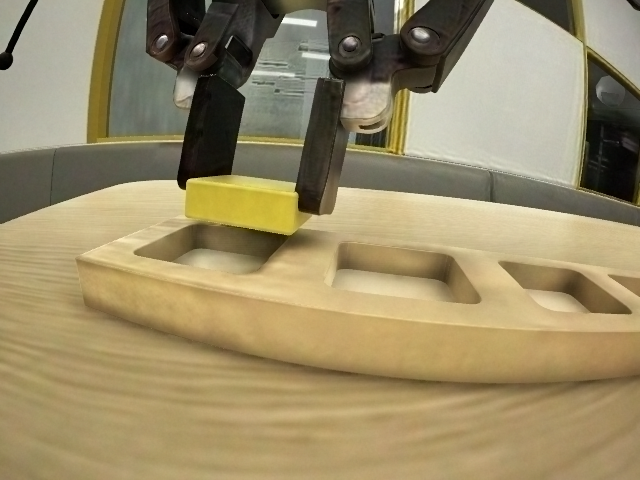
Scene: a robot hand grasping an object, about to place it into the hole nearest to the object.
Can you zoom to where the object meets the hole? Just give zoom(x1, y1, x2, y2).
zoom(70, 50, 410, 390)
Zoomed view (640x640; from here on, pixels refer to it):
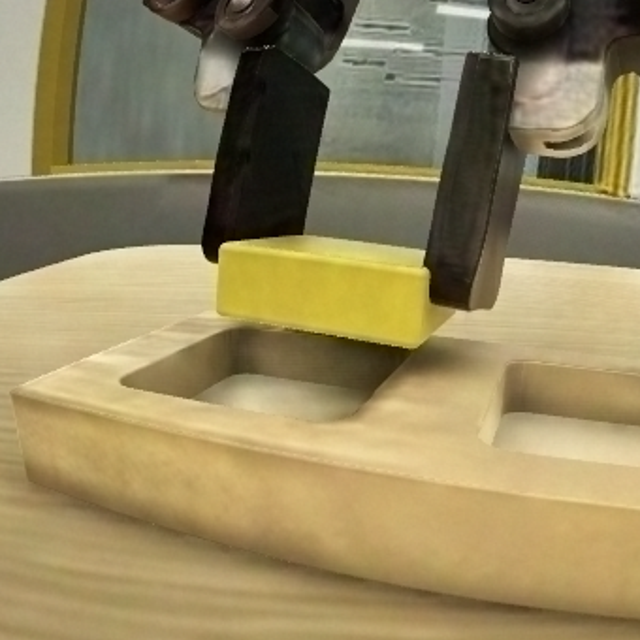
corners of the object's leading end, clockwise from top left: (212, 316), (295, 290), (456, 315), (417, 351)
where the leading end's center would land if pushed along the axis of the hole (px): (344, 348)
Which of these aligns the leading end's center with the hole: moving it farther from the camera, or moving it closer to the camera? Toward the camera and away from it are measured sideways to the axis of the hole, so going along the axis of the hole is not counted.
closer
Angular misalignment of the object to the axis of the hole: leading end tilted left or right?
left
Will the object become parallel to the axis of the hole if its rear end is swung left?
yes
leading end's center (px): (344, 315)
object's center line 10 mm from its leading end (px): (351, 254)
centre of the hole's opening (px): (274, 362)
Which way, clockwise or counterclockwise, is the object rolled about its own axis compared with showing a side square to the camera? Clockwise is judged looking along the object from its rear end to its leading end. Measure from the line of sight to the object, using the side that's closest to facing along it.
clockwise
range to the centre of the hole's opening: 9.0 cm
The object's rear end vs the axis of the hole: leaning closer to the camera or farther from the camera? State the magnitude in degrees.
farther, 1°
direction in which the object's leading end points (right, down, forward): [-0.14, 0.96, 0.25]
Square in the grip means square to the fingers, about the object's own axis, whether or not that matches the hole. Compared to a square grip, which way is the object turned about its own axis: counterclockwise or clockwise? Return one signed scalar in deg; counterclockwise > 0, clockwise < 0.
6
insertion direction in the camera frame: [-0.08, 0.96, 0.28]
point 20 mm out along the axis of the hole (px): (275, 228)
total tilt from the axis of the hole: 4°
